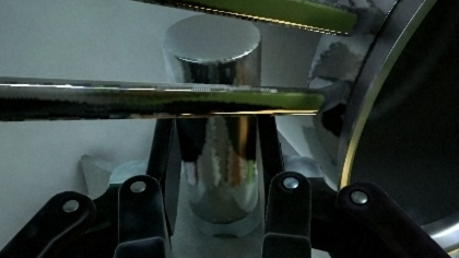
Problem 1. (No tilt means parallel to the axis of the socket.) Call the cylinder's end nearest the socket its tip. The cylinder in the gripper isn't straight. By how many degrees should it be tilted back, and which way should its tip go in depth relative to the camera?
7°, tip toward the camera
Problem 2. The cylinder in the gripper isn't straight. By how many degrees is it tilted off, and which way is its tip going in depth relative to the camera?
7°, tip away from the camera
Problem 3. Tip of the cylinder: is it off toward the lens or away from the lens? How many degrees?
Away from the lens, 7°
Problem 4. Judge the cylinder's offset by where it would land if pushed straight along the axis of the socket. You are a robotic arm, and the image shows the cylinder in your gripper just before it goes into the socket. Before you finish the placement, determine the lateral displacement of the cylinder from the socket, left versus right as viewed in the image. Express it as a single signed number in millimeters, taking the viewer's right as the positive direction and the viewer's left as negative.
-1.8 mm
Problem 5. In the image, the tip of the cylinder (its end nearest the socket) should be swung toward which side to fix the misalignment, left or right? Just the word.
left
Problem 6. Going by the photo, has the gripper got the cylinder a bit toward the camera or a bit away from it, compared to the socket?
A bit away from the camera, 3.8 mm.
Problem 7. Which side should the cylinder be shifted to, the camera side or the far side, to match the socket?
The camera side, 3.8 mm.
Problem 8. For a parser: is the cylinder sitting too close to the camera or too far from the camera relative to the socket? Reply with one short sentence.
It is too far from the camera.
